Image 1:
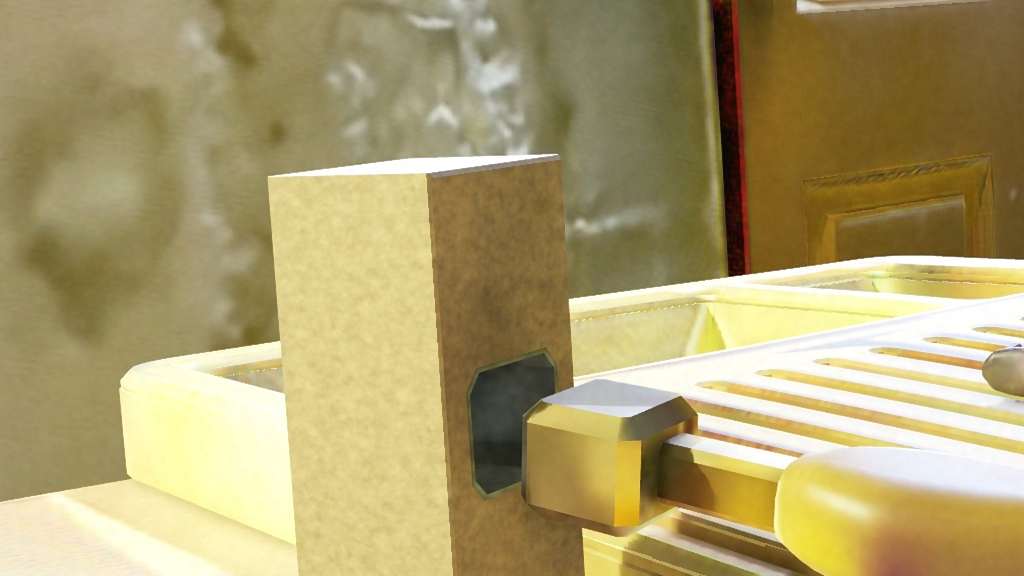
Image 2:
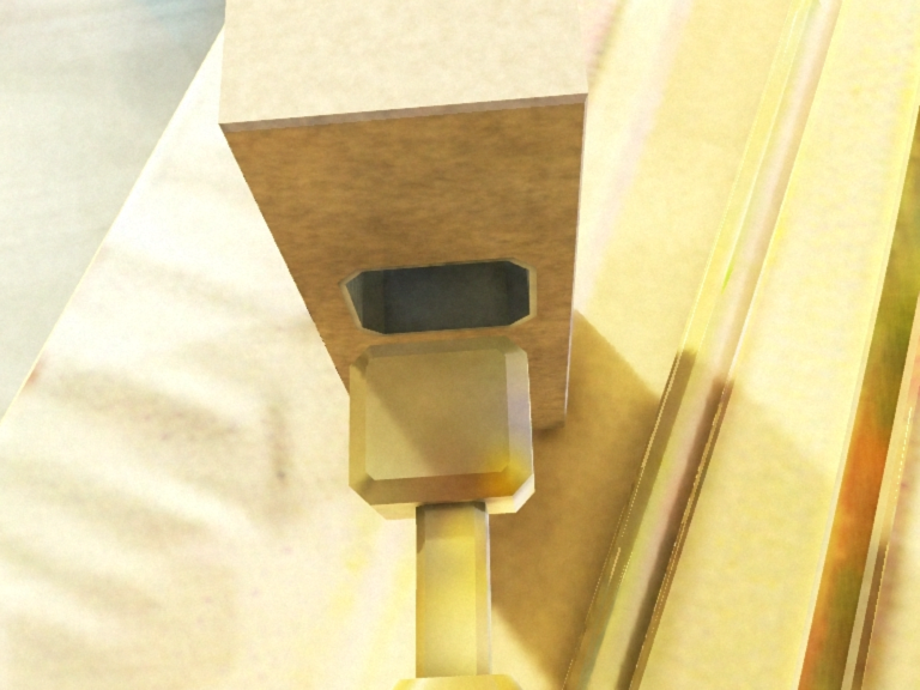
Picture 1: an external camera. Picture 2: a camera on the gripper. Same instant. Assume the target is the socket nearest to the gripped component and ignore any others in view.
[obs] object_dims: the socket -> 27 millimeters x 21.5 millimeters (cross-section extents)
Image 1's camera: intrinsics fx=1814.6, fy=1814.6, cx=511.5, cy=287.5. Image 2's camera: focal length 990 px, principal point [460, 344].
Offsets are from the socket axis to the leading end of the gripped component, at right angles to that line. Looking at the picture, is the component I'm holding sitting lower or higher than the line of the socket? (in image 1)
lower
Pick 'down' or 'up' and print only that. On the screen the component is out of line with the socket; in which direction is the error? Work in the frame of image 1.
down
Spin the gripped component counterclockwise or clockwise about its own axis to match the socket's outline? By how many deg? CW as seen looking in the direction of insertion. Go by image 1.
1.1° clockwise
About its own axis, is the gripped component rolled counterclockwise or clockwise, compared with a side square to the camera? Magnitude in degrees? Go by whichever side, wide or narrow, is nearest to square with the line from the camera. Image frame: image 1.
18.8° counterclockwise
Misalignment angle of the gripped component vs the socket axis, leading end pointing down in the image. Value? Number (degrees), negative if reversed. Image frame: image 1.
-6.0
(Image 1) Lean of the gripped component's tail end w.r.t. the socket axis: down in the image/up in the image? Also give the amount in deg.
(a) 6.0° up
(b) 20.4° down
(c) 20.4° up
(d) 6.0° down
d
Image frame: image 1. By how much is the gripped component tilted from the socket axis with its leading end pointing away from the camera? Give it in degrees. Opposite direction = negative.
-1.2
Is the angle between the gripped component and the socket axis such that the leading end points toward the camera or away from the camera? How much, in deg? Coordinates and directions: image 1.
1.2° toward
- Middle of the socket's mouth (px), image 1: [515, 422]
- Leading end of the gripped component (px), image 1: [553, 442]
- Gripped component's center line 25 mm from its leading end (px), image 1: [679, 467]
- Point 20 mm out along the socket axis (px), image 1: [613, 429]
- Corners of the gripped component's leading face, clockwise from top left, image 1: [517, 408], [588, 381], [585, 474], [515, 506]
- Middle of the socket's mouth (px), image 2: [441, 300]
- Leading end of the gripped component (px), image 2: [442, 354]
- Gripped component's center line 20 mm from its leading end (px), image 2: [447, 485]
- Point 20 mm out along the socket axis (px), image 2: [446, 423]
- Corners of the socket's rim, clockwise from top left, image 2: [341, 273], [528, 258], [530, 323], [365, 335]
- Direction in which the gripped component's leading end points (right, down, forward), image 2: [-0.05, -0.95, 0.31]
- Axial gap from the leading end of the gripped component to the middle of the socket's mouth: 7.8 mm
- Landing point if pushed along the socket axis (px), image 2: [440, 309]
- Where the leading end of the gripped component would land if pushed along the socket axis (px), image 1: [515, 439]
